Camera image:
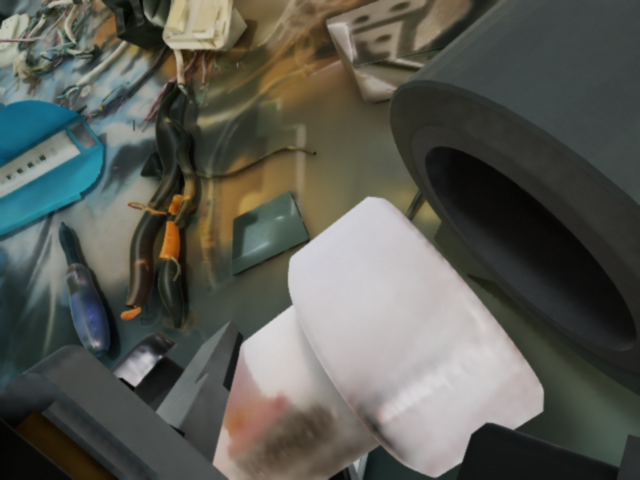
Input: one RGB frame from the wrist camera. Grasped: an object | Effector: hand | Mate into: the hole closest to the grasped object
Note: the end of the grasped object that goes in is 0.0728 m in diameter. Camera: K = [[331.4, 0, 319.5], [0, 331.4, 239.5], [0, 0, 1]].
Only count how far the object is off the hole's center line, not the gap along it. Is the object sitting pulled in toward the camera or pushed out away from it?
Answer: Pulled in toward the camera, 3.4 mm.

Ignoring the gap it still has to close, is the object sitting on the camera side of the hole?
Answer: Yes
